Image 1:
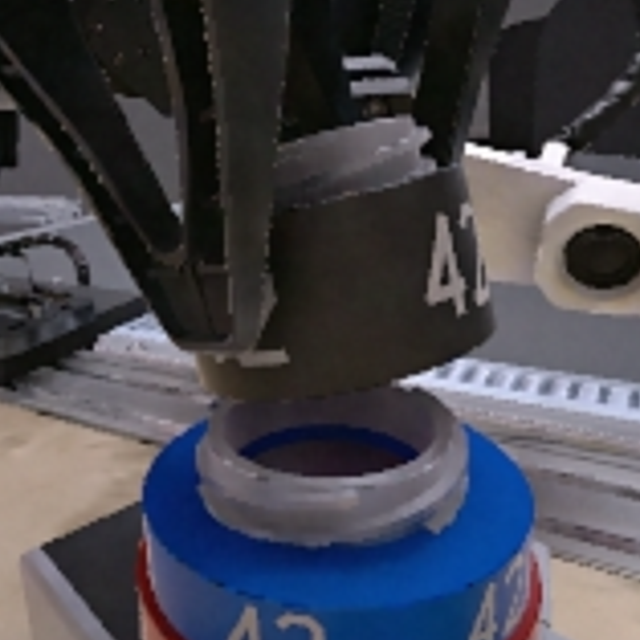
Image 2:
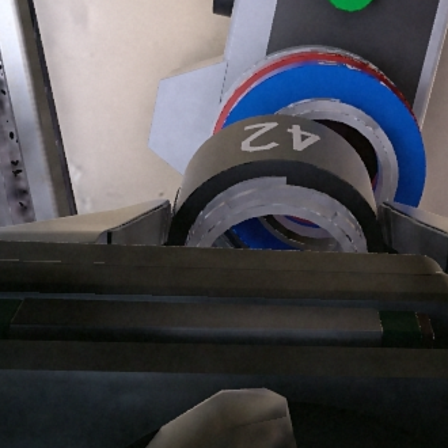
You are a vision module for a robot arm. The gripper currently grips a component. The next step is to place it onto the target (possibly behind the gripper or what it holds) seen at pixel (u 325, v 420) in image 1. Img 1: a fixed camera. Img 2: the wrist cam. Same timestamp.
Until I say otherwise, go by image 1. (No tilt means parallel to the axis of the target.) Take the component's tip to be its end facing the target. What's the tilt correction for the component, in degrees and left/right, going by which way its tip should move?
11.0° left

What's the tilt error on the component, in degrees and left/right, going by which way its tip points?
11.0° right

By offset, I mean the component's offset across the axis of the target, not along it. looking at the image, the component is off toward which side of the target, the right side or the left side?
the right side

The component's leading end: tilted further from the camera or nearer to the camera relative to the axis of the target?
Nearer

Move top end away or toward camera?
toward

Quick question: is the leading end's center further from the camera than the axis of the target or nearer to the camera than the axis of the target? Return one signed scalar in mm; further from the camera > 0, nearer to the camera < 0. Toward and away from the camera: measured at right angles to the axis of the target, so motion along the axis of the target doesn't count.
12.4

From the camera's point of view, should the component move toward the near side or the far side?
Toward the near side.
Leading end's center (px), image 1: (341, 349)
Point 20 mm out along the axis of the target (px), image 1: (321, 299)
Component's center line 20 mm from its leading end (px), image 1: (316, 237)
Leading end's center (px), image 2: (276, 202)
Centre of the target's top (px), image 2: (321, 180)
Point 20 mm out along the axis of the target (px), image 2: (325, 200)
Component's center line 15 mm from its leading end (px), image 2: (276, 232)
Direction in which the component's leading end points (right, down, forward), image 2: [-0.05, -0.42, 0.91]
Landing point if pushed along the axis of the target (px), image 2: (276, 194)
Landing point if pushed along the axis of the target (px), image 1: (342, 388)

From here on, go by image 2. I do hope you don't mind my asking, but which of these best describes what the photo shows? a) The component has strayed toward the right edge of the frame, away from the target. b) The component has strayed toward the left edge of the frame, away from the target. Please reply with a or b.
b
